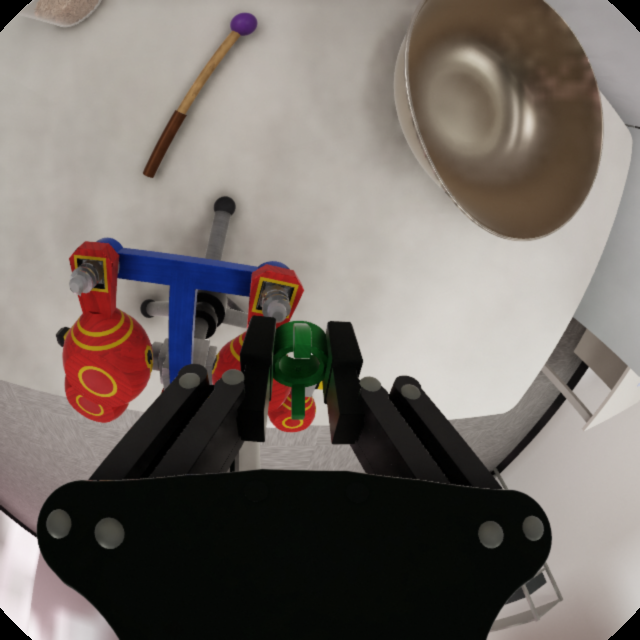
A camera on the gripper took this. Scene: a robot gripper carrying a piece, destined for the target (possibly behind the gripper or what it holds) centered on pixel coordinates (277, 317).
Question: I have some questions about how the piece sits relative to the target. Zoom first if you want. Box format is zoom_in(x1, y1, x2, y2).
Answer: zoom_in(210, 270, 360, 420)
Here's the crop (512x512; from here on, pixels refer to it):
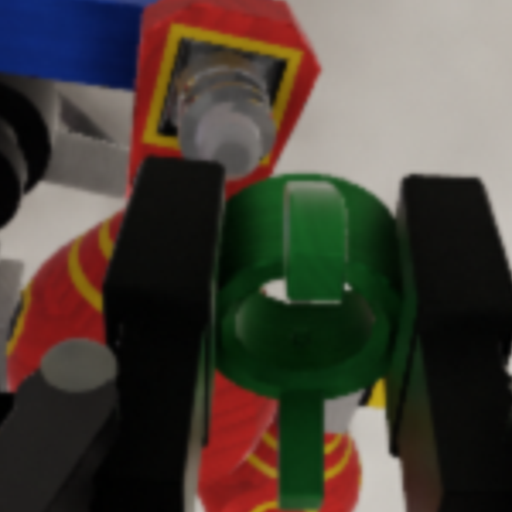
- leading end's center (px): (303, 247)
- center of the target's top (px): (229, 160)
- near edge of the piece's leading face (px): (294, 169)
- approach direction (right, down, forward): [-0.16, -0.53, 0.83]
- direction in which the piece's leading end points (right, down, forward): [-0.07, -0.61, 0.79]
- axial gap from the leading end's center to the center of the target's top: 18.8 mm
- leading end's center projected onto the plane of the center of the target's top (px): (284, 142)
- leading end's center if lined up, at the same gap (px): (238, 267)
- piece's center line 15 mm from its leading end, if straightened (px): (323, 359)
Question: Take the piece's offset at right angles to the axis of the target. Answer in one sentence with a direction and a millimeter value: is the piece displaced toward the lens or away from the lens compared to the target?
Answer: It is displaced 1.4 mm toward the lens.
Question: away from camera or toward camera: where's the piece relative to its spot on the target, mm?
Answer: toward camera, 1.4 mm
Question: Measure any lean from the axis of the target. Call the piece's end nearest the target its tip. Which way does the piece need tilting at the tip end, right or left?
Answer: Left
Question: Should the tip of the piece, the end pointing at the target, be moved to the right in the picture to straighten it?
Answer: No
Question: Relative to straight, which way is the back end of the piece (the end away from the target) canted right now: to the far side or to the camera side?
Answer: Far side
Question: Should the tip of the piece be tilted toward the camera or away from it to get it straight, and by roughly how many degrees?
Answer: Away from the camera, 5°
